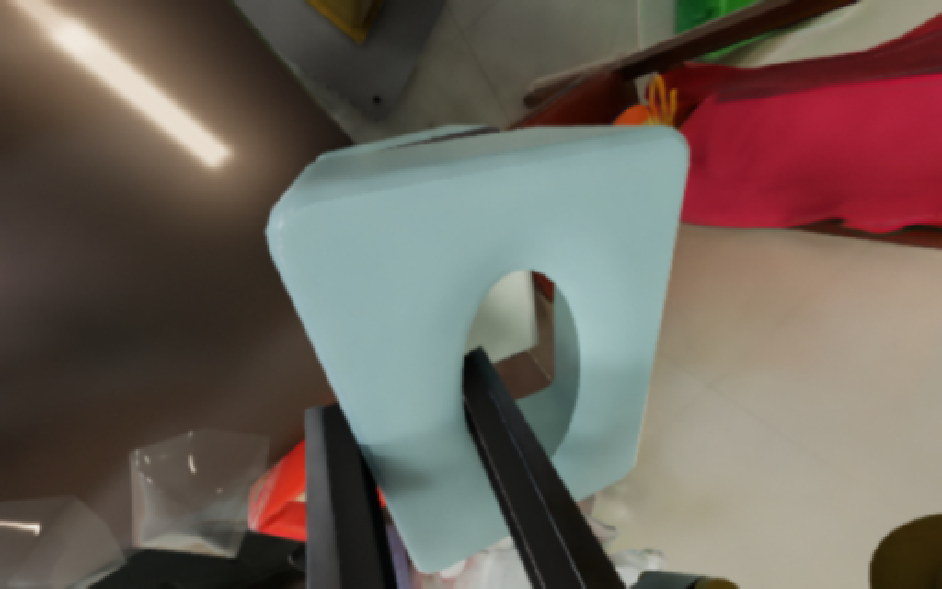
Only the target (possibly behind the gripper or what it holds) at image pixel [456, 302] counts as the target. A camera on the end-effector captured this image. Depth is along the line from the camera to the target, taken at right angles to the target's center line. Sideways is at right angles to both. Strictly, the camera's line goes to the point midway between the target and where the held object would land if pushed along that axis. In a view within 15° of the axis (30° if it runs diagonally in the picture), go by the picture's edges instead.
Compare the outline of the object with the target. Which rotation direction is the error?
Clockwise
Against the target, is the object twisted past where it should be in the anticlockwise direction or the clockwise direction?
clockwise
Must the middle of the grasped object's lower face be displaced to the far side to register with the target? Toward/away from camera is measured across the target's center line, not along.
No
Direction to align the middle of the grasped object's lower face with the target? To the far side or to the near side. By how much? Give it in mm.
Near side, 4.6 mm
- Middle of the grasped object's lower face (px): (464, 310)
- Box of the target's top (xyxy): [327, 181, 540, 403]
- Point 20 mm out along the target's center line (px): (468, 320)
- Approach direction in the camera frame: [-0.34, -0.40, 0.85]
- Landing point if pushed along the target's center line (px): (462, 306)
